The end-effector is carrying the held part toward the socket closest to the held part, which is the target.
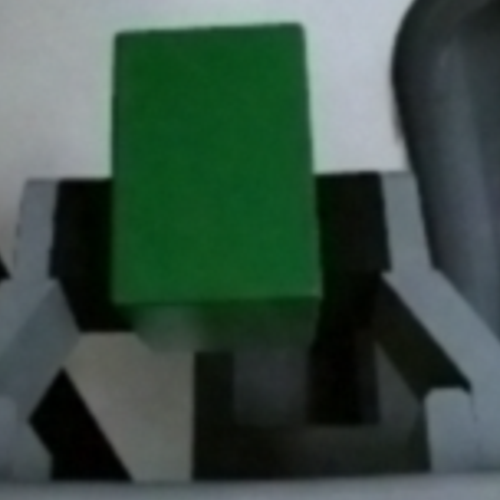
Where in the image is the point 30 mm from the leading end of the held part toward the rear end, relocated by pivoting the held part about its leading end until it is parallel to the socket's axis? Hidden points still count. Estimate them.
(233, 121)

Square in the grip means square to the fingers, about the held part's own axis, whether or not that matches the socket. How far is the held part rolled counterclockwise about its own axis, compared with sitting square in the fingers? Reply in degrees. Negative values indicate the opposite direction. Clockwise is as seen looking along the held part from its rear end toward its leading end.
0.9

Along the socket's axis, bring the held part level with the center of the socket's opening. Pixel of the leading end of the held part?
(222, 339)

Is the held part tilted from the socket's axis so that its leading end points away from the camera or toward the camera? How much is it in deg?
away, 16.2°

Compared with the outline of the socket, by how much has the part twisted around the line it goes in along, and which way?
Anticlockwise, 1.8°.

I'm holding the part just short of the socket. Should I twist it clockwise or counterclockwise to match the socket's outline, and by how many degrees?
Clockwise, 1.8 degrees.

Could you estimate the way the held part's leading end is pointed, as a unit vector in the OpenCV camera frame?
[0.00, 0.37, 0.93]

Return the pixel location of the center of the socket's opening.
(304, 332)

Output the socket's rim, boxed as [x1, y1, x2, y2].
[234, 246, 381, 425]

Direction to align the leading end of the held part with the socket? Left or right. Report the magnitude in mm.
right, 16 mm

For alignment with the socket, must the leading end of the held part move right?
yes

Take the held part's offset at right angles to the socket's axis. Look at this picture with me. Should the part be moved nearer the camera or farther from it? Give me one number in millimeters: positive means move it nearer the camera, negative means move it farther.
-4 mm

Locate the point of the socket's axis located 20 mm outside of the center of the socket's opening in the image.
(315, 284)

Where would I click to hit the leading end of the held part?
(227, 237)

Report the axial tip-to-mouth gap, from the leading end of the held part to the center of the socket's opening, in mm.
38 mm

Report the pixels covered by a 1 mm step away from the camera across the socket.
4.5

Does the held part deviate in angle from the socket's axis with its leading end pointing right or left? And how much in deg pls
right, 2.6°

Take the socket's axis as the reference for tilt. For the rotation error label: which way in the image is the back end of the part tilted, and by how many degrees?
Left, 2.6°

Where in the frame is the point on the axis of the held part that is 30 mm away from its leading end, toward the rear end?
(214, 174)
